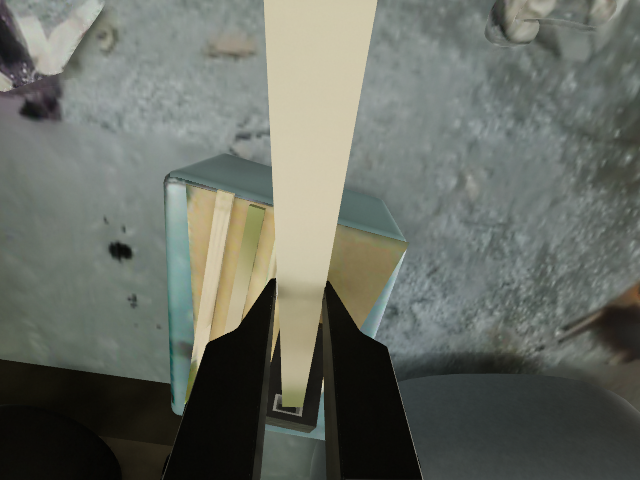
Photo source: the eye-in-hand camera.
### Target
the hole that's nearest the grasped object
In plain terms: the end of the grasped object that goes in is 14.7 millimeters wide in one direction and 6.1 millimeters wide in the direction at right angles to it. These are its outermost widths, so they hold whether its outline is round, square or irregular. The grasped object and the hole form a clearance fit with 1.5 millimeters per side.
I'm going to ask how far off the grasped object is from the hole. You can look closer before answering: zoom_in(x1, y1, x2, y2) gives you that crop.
zoom_in(230, 350, 330, 450)
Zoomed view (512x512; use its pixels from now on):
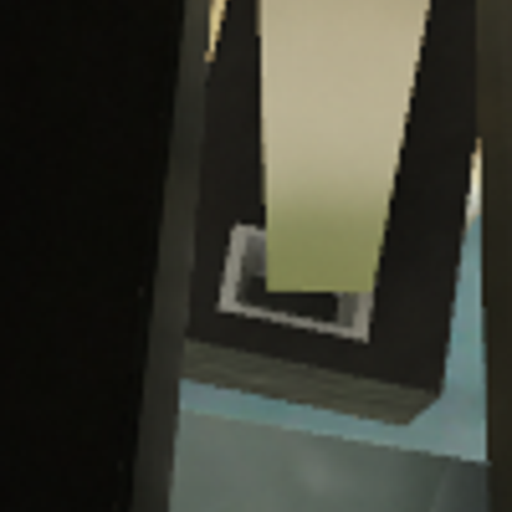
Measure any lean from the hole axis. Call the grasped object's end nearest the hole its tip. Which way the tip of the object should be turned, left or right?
It should be turned to the left.
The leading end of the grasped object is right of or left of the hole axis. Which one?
Right
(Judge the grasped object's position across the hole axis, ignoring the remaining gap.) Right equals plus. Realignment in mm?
-2.0 mm
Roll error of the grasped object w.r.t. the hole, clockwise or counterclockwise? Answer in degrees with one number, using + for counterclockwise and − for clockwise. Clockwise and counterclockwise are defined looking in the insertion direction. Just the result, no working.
8.8
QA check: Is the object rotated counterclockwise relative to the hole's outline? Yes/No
Yes
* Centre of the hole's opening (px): (299,281)
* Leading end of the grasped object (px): (320,268)
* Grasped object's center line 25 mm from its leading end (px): (323,224)
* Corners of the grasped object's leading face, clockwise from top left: (269,244), (373,246), (371,293), (266,291)
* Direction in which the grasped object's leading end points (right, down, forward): [-0.09, 0.63, 0.77]
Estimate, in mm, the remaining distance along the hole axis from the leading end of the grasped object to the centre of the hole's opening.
Hard to tell from nearly end-on: roughly 0 to 11 mm. A look from the side would help.
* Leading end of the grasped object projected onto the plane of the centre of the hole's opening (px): (313,279)
